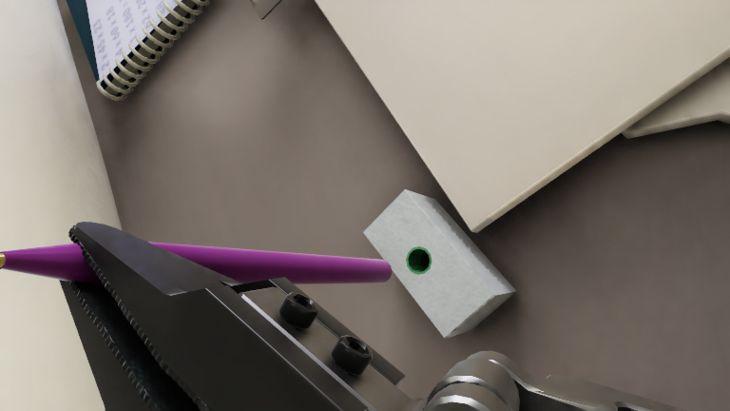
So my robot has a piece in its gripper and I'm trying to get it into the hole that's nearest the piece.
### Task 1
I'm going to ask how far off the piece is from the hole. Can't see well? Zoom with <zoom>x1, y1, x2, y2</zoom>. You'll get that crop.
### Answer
<zoom>320, 210, 440, 330</zoom>
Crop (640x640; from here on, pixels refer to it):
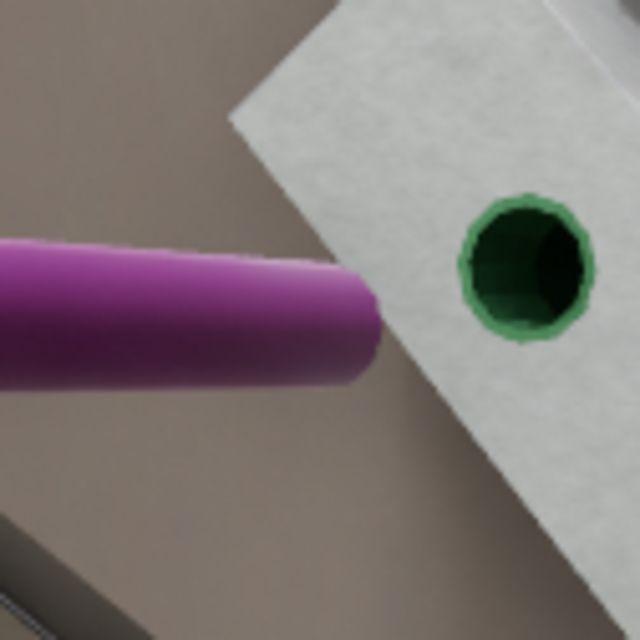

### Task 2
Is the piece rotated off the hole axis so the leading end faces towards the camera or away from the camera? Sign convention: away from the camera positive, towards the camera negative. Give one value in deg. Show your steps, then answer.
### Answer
If it were straight, the piece would be seen about 27° from end-on
It's seen about 27° from end-on
Its back end leans 27 - 27 = 0°
=> 0

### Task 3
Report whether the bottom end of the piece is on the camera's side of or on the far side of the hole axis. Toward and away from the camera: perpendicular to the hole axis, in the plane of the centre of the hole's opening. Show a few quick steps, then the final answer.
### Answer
Leading end at (326, 326), hole at (526, 268)
Gap along the axis ≈ 30.4 mm
Pushed straight in, it lands at (504, 322)
Its miss has a component of 22.5 px away from the camera
Scale that way ≈ 11.79 px/mm
Offset = 22.5 / 11.79 = 1.9 mm
=> Far side

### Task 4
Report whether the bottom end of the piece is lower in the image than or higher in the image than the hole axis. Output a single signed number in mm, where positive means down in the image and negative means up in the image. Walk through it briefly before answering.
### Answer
Leading end at (326, 326), hole at (526, 268)
Gap along the axis ≈ 30.4 mm
Pushed straight in, it lands at (504, 322)
Its miss has a component of 54.7 px down in the image
Scale that way ≈ 12.85 px/mm
Offset = 54.7 / 12.85 = 4.3 mm
=> 4.3

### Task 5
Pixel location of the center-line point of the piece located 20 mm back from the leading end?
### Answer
(181, 322)

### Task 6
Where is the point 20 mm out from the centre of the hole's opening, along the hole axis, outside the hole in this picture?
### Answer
(416, 265)

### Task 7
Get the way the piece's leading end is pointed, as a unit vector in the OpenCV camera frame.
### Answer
[0.48, 0.13, 0.87]

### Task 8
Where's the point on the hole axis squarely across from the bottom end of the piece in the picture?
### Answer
(351, 263)

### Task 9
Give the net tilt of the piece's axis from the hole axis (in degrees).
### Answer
1
